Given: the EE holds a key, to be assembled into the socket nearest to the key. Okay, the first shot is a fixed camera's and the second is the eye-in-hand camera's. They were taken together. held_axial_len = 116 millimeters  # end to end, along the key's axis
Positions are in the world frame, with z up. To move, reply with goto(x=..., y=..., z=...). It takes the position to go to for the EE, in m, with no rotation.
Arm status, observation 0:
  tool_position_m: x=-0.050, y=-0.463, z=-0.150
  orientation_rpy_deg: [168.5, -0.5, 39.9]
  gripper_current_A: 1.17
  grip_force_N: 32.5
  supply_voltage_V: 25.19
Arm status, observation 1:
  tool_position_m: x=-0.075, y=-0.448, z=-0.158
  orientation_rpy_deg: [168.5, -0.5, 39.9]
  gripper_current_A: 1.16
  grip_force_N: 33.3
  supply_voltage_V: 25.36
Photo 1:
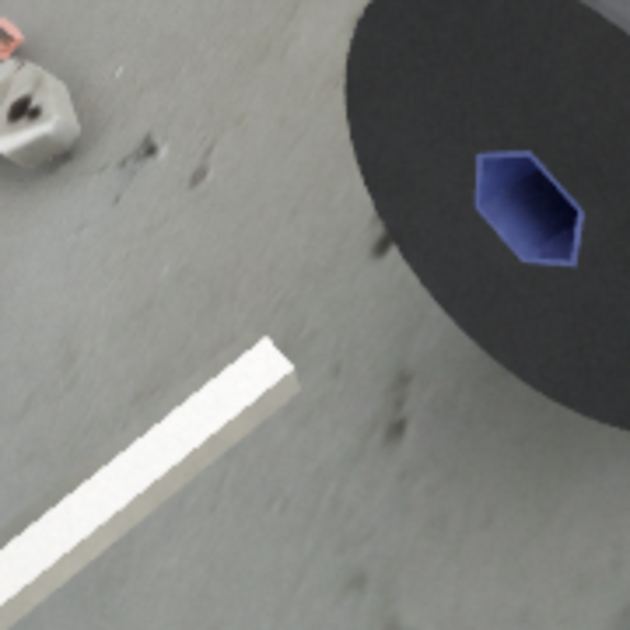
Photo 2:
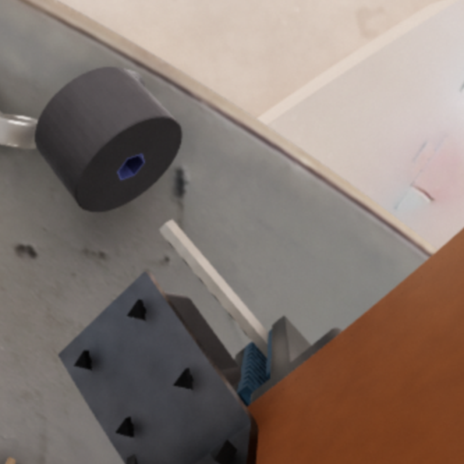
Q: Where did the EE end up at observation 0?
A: x=-0.050, y=-0.463, z=-0.150

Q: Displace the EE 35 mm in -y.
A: goto(x=-0.075, y=-0.483, z=-0.158)

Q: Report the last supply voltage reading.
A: 25.36 V
